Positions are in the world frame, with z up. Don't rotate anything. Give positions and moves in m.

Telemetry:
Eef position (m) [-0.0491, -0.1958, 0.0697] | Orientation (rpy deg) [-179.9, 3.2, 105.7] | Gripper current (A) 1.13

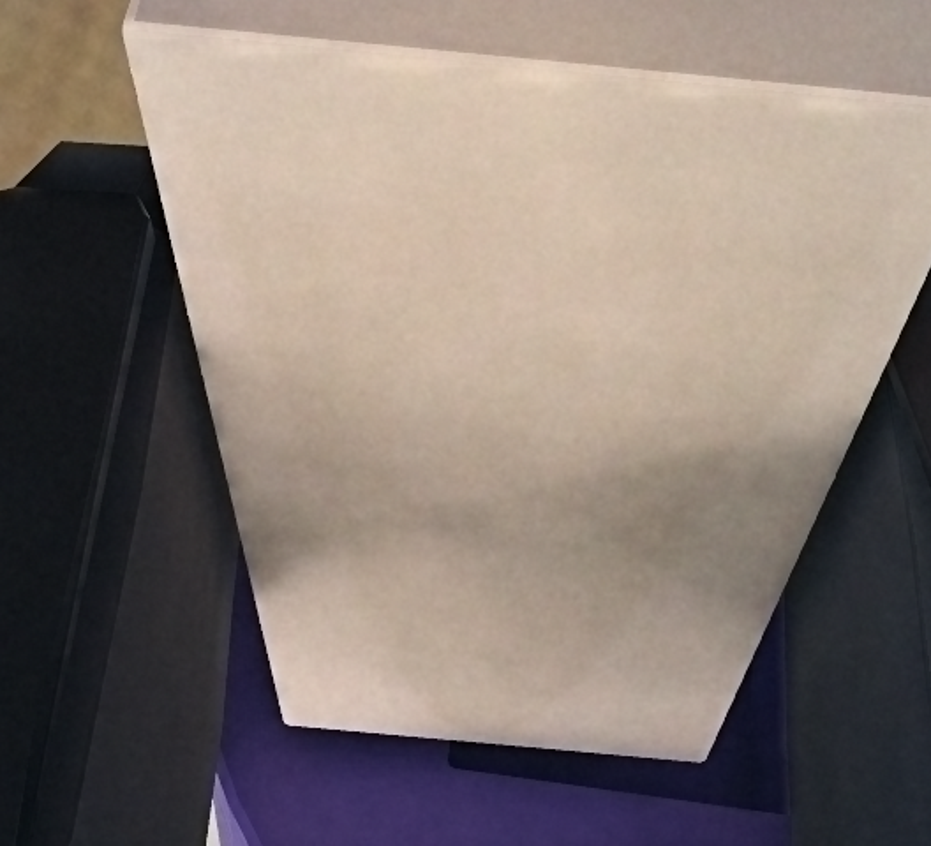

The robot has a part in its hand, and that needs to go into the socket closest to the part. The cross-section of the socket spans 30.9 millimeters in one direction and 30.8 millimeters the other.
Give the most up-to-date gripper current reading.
1.13 A
